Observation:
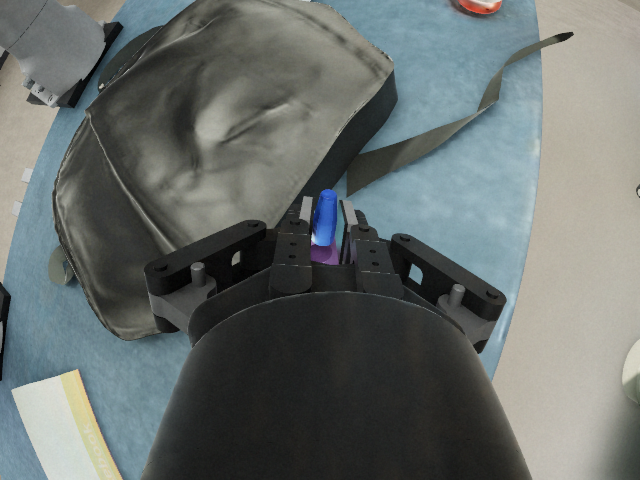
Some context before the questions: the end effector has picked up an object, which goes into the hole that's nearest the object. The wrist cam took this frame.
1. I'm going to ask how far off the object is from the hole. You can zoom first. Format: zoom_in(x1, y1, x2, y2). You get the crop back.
zoom_in(300, 170, 420, 290)
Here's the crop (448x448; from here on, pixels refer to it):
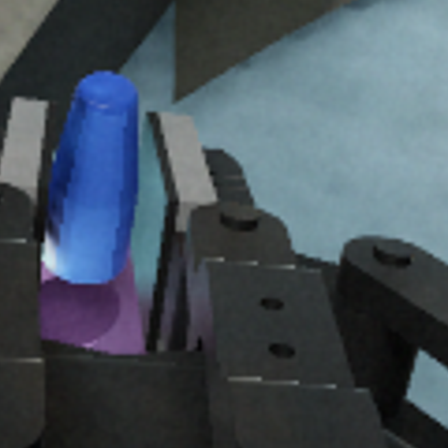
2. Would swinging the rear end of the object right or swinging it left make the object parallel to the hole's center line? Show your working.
Leading end at (83, 252)
30 mm back along its center line: (105, 107)
If it were straight, that would be at (51, 95)
The difference has a component of 49.7 px right
At about 6.91 px/mm, that's 49.7 / 6.91 = 7.2 mm
Its rear end leans asin(7.2 / 30) = 14° that way, so its leading end points left
Answer: Left
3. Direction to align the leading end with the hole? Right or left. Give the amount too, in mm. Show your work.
Leading end at (83, 252), hole at (65, 310)
Gap along the axis ≈ 12.7 mm
Pushed straight in, it lands at (95, 310)
Its miss has a component of 29.2 px right
Scale that way ≈ 5.98 px/mm
Offset = 29.2 / 5.98 = 4.9 mm
Answer: Left, 4.9 mm
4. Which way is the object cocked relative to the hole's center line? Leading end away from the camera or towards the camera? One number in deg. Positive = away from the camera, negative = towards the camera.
8
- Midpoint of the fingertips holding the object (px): (95, 183)
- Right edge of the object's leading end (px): (127, 250)
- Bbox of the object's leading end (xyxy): [38, 220, 128, 286]
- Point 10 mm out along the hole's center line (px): (55, 265)
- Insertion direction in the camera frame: [0.16, 0.76, 0.63]
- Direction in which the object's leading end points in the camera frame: [-0.10, 0.69, 0.72]
